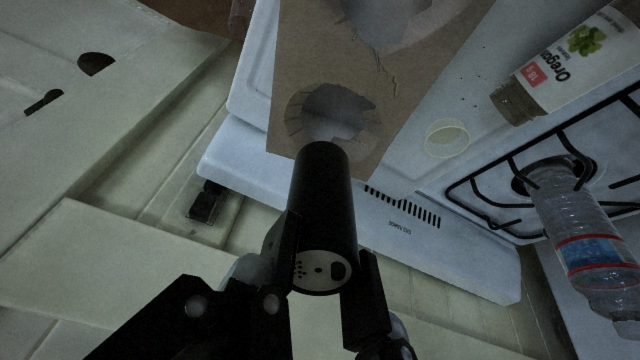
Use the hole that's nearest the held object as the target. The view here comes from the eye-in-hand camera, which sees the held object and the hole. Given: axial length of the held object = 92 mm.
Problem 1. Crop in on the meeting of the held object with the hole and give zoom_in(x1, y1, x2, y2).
zoom_in(200, 0, 510, 310)
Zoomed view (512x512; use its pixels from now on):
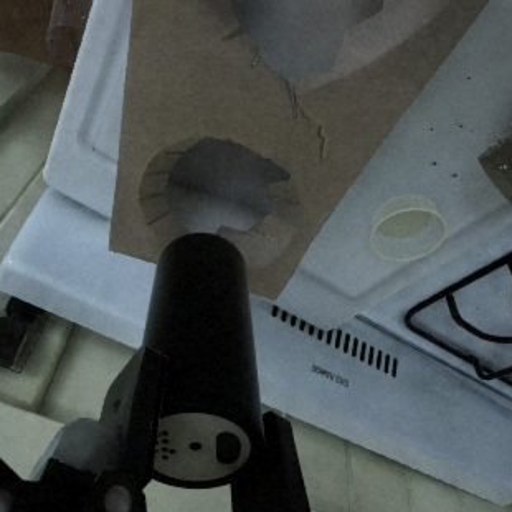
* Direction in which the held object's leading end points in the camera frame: [0.03, -0.56, 0.83]
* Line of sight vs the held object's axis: 31°
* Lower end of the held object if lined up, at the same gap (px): [205, 268]
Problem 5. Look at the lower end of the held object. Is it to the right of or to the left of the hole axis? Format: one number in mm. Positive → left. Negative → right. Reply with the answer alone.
2
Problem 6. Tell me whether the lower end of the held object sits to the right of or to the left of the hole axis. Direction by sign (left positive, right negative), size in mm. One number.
2
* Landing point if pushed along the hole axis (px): [214, 216]
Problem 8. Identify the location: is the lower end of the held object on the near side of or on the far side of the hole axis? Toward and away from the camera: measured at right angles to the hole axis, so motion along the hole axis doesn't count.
Far side
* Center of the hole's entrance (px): [218, 212]
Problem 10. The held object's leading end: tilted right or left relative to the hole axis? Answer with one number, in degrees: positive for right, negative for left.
-6
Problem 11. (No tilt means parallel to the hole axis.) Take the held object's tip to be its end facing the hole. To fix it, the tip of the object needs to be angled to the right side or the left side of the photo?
It needs to be angled to the right side.
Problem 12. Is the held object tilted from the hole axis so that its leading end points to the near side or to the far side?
Far side
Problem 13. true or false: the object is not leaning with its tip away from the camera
false
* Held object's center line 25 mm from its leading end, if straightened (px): [190, 316]
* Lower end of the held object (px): [201, 272]
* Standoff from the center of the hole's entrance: 40 mm
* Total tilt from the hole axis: 19°
